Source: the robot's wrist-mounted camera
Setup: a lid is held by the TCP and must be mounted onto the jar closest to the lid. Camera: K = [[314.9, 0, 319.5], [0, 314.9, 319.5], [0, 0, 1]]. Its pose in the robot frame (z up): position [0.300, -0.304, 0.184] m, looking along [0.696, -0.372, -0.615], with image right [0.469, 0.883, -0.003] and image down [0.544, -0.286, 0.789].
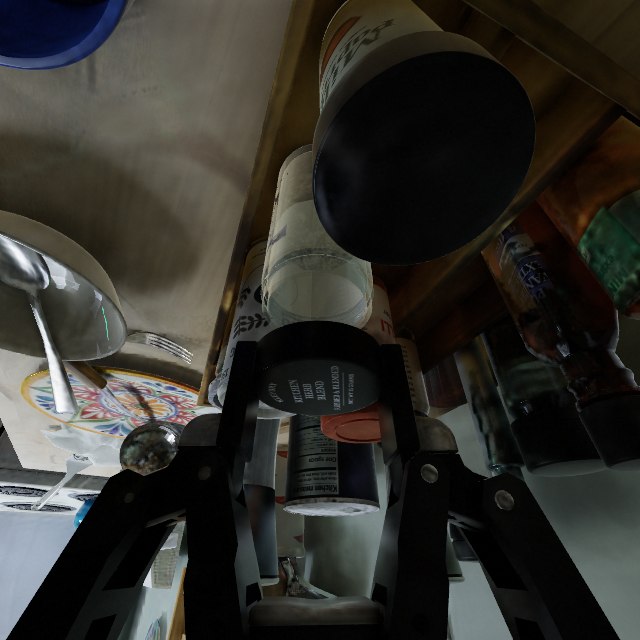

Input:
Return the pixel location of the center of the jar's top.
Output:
(317, 311)

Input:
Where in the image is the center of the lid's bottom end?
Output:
(318, 358)

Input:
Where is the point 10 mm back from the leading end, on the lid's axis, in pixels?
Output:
(318, 381)

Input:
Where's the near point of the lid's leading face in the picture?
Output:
(318, 319)

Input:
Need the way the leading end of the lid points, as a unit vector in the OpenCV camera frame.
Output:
[0.00, -0.79, 0.61]

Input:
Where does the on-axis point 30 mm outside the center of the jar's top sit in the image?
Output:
(316, 379)

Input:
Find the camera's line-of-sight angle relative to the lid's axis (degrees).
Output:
59°

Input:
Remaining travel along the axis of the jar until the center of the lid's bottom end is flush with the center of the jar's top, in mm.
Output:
16 mm

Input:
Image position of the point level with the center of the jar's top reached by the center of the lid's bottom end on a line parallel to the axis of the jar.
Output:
(318, 325)

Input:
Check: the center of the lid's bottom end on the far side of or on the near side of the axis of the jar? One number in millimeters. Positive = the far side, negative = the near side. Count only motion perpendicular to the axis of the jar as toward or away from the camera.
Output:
9

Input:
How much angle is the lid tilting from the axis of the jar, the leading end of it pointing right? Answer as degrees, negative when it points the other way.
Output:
0

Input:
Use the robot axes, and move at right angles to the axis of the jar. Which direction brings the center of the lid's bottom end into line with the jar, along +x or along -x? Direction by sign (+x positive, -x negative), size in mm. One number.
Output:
-8

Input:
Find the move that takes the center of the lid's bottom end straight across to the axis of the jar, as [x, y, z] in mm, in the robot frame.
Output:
[-8.0, 3.7, 0.0]

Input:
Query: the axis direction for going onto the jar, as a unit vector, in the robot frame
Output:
[0.00, 0.00, -1.00]

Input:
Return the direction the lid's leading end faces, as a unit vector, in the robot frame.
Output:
[0.00, 0.00, -1.00]
